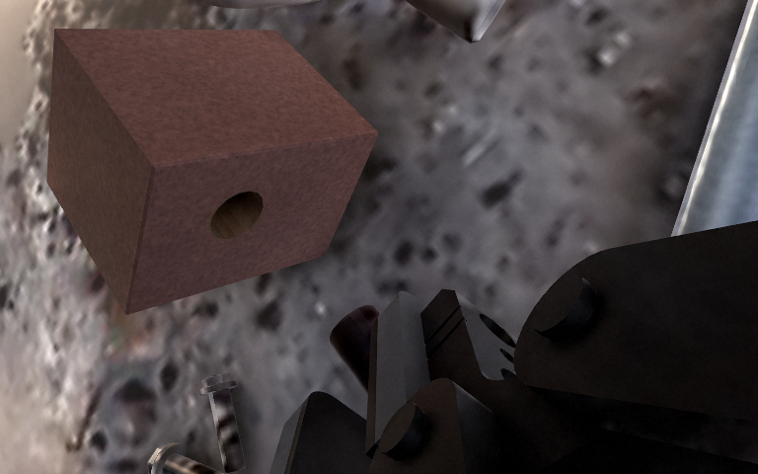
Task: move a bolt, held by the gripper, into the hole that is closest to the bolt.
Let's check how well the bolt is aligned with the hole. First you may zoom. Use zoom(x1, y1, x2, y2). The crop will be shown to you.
zoom(140, 110, 440, 410)
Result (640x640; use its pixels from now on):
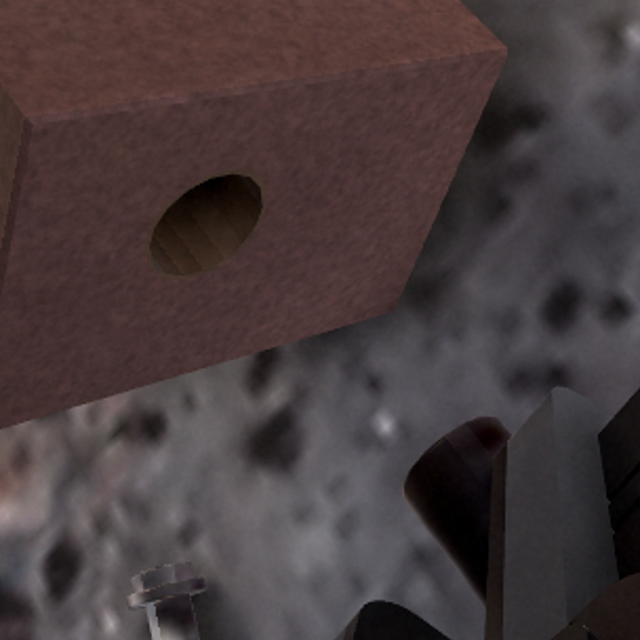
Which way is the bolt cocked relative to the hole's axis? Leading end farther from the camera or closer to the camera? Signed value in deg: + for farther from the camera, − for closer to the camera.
-0.8
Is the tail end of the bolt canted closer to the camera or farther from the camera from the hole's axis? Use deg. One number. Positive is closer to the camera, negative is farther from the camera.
-0.8
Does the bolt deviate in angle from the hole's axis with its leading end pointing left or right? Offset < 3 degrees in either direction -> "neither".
neither
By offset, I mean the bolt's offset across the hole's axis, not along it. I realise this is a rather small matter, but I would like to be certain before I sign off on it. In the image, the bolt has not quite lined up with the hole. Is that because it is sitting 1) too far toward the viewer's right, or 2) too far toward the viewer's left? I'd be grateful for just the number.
1
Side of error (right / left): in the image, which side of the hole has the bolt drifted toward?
Right
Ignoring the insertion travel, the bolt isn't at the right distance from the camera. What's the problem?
It's too far from the camera.
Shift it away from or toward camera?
Toward
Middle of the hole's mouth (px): (207, 226)
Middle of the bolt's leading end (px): (450, 456)
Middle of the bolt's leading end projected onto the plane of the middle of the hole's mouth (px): (263, 221)
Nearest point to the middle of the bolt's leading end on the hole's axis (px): (396, 472)
